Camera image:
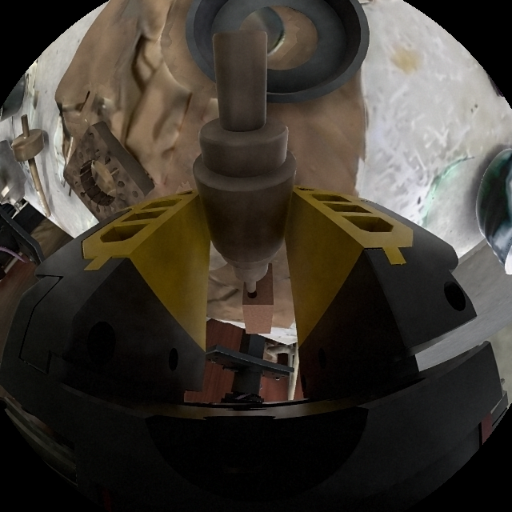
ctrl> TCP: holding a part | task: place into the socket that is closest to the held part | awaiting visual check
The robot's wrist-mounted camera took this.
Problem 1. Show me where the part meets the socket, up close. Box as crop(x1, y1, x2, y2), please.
crop(200, 220, 300, 320)
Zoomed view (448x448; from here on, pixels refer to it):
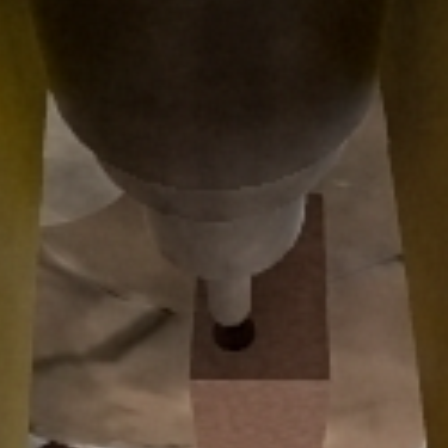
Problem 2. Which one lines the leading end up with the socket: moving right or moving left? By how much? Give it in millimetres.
Right, 0.5 mm
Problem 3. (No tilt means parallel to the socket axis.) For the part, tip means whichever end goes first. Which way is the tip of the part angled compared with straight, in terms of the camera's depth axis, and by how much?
Away from the camera, 11°
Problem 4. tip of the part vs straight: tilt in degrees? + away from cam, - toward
+11°
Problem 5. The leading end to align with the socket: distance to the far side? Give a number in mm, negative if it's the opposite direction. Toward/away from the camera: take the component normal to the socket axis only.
-1.5
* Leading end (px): (229, 307)
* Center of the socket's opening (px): (233, 332)
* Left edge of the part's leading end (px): (208, 308)
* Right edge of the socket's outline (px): (256, 330)
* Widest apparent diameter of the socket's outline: 45 px
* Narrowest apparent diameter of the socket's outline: 38 px
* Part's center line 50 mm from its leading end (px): (220, 135)
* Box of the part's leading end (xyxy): [209, 288, 250, 326]
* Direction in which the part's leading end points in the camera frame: [0.00, 0.55, 0.84]
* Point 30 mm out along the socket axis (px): (227, 216)
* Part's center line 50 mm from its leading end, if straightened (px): (217, 75)
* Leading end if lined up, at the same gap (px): (233, 314)
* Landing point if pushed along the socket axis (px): (230, 324)
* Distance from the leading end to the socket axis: 1.6 mm
